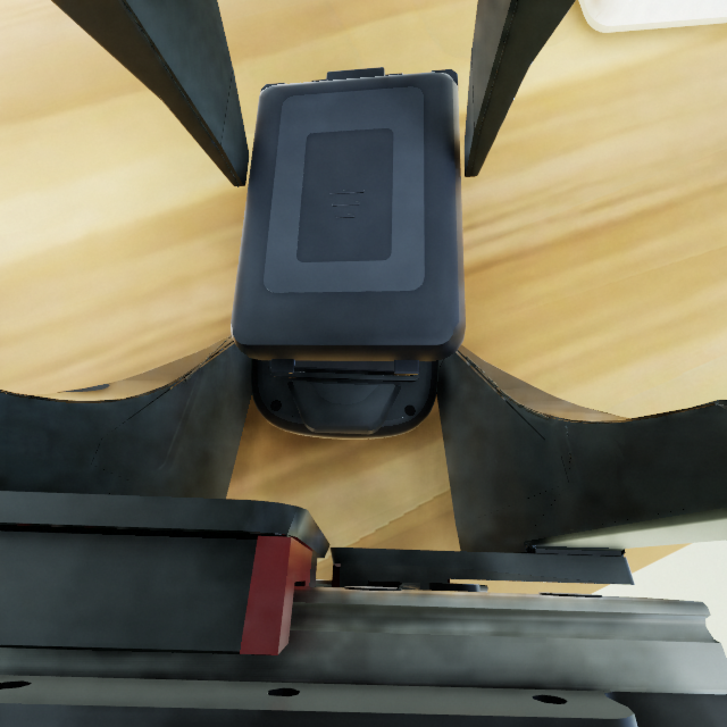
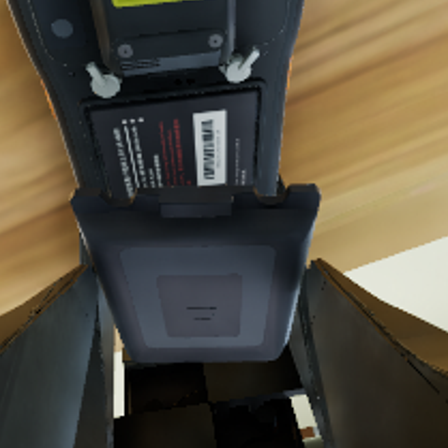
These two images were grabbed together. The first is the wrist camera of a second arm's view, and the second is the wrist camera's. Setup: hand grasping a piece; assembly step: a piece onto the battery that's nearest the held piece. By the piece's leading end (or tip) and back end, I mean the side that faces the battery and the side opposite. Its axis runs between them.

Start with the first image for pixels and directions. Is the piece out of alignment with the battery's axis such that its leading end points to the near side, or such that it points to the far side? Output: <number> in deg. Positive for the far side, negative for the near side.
-1.3

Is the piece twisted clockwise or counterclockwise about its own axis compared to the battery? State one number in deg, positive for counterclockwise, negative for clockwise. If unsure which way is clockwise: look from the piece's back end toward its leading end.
0.3

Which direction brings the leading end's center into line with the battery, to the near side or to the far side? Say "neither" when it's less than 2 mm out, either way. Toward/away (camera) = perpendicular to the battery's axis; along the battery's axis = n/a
neither

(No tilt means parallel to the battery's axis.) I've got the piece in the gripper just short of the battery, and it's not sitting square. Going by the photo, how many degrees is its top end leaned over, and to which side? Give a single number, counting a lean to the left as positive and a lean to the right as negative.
8.4°

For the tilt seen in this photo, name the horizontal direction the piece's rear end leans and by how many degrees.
Left, 8.4°
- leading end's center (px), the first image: [351, 214]
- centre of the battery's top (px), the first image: [349, 277]
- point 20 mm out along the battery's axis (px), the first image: [349, 249]
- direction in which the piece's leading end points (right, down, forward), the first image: [0.11, 0.24, 0.97]
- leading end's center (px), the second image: [201, 283]
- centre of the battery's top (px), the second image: [183, 185]
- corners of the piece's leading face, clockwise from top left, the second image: [67, 187], [323, 182], [286, 344], [125, 347]
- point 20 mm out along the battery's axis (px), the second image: [191, 232]
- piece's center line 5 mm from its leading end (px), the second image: [201, 298]
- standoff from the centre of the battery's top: 39.4 mm
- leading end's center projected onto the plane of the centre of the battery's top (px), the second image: [184, 185]
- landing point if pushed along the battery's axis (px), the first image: [350, 277]
